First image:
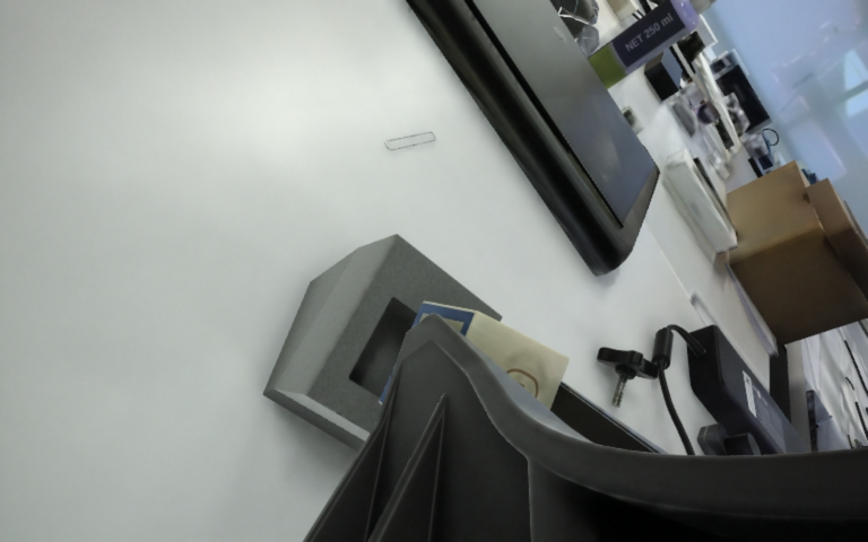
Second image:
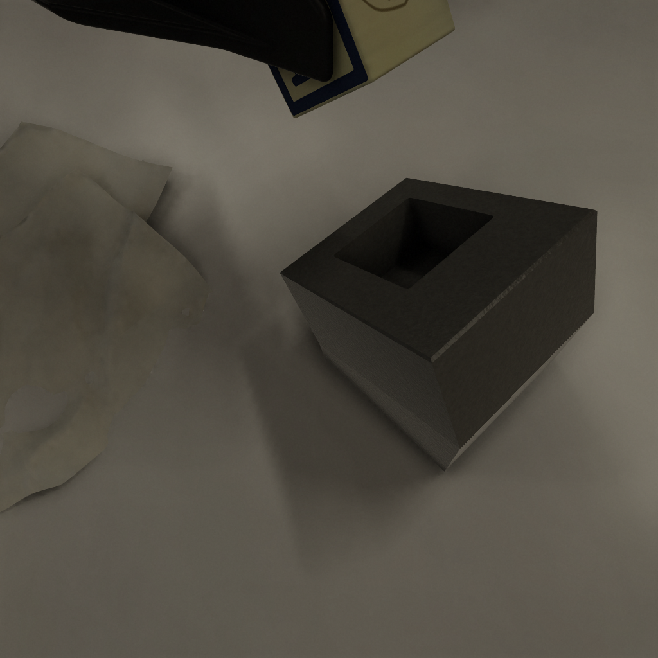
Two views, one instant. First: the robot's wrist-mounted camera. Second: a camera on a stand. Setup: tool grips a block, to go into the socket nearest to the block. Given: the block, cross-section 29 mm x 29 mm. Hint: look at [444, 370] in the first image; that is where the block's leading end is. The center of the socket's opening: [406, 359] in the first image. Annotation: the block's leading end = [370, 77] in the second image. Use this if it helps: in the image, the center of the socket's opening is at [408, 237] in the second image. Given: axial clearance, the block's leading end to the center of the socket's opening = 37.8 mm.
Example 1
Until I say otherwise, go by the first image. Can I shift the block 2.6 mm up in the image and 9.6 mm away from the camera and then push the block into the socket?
No. Tilt the block's back end 9 degrees up in the image and 6 degrees away from the camera, pivoting on its leading end. Twist it 9 degrees clockwise, as seen from its back end. Then make that move, and slide it straight in.
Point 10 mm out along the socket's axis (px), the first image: [421, 360]
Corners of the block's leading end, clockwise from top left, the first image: [422, 299], [505, 341], [465, 437], [376, 402]
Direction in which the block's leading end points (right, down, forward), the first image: [-0.43, -0.03, 0.90]
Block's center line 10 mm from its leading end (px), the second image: [352, 29]
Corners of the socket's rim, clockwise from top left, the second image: [332, 255], [408, 197], [495, 216], [407, 289]
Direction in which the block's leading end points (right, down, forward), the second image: [0.44, 0.77, 0.46]
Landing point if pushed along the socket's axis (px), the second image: [410, 217]
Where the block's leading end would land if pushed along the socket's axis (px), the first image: [380, 366]
